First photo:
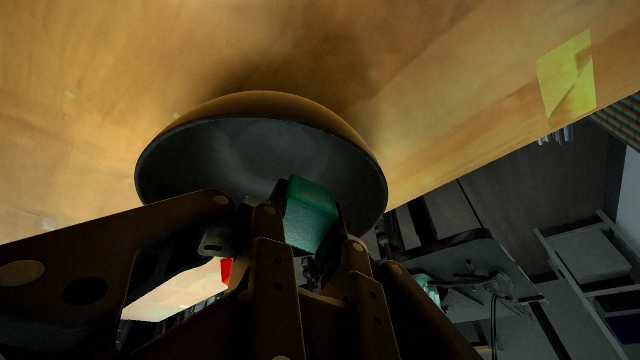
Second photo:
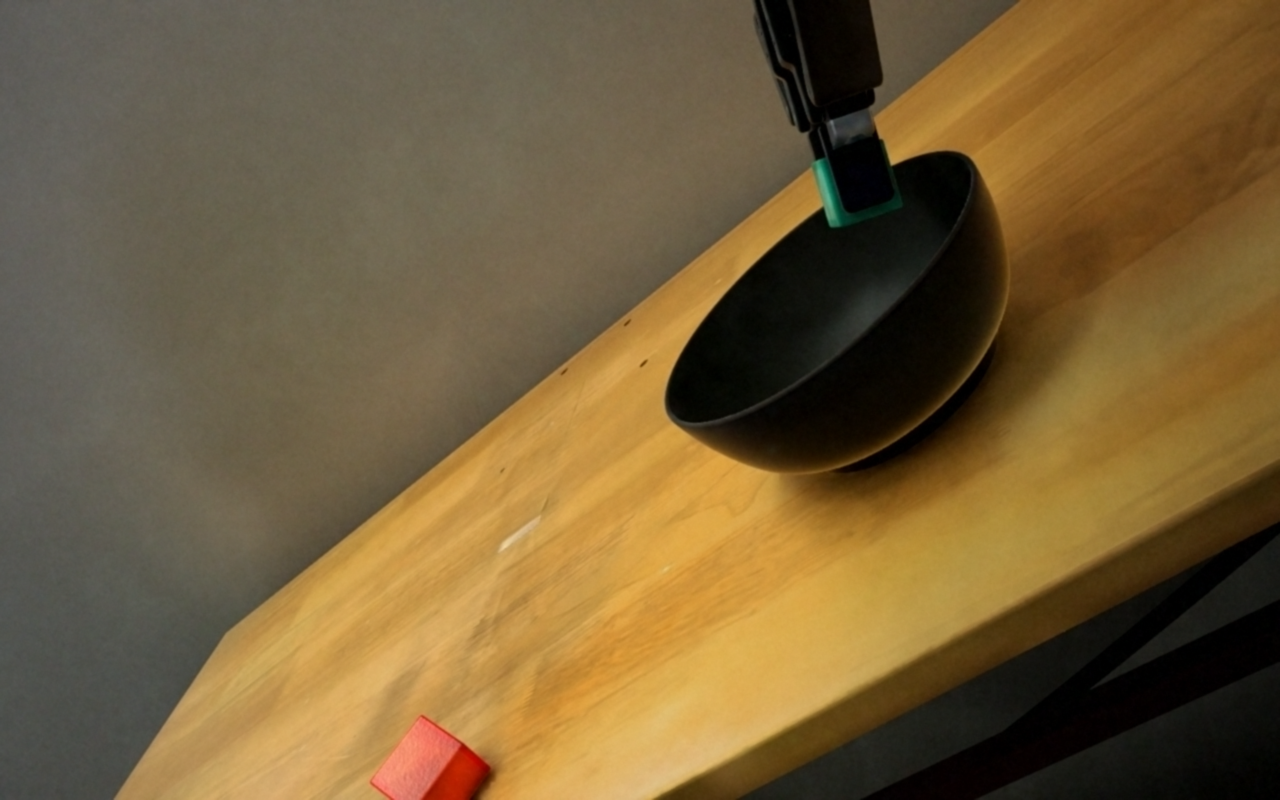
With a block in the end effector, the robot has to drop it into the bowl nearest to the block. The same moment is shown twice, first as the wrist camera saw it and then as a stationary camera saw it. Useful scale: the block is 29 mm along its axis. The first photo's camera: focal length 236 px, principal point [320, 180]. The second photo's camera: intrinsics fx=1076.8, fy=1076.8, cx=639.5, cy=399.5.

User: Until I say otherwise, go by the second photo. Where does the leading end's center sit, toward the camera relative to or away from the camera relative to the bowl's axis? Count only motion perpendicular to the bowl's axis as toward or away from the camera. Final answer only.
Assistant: toward

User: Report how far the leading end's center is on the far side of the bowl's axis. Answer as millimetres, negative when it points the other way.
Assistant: -6.4

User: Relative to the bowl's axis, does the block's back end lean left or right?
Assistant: right

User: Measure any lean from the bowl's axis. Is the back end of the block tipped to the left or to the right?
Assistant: right

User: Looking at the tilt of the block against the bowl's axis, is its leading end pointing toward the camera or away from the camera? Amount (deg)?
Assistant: toward, 14°

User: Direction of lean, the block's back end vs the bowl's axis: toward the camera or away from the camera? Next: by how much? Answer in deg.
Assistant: away, 14°
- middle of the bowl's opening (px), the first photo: [270, 213]
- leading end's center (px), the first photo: [303, 199]
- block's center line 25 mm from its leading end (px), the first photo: [302, 222]
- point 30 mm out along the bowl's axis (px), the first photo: [266, 252]
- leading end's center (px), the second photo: [865, 217]
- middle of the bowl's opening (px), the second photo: [807, 284]
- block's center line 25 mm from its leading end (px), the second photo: [848, 160]
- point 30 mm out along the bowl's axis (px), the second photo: [764, 235]
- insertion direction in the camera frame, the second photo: [0.67, 0.68, 0.29]
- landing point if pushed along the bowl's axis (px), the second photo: [877, 231]
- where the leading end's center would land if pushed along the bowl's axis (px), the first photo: [303, 189]
